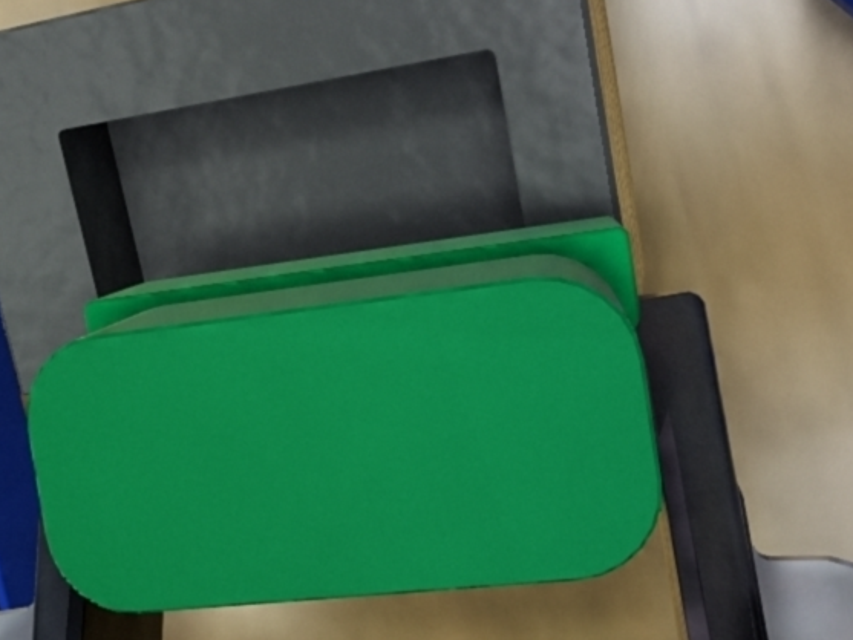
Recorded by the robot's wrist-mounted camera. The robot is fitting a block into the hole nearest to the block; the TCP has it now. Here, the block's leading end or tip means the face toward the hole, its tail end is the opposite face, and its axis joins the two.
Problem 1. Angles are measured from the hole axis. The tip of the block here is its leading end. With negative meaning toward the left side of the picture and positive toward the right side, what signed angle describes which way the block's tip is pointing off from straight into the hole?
-6°
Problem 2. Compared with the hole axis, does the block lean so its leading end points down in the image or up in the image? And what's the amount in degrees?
9° down
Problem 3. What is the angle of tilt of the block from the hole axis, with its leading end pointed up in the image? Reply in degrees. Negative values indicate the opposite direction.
-9
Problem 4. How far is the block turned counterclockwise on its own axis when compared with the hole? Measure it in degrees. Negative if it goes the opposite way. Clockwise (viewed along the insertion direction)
0
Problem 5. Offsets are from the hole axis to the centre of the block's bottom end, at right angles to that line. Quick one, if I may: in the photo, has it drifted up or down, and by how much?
Down, 18.4 mm
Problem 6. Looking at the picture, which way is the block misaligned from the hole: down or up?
Down
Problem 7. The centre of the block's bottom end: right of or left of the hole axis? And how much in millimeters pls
16.8 mm right
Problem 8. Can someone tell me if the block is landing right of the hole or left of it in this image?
It's landing right of it.
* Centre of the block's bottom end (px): (385, 368)
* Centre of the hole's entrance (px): (283, 208)
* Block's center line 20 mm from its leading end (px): (359, 404)
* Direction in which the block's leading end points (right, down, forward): [0.20, -0.07, 0.98]
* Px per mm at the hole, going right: 6.8
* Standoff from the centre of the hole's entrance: 8.3 mm
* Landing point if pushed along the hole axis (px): (399, 346)
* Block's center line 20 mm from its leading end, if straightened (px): (341, 431)
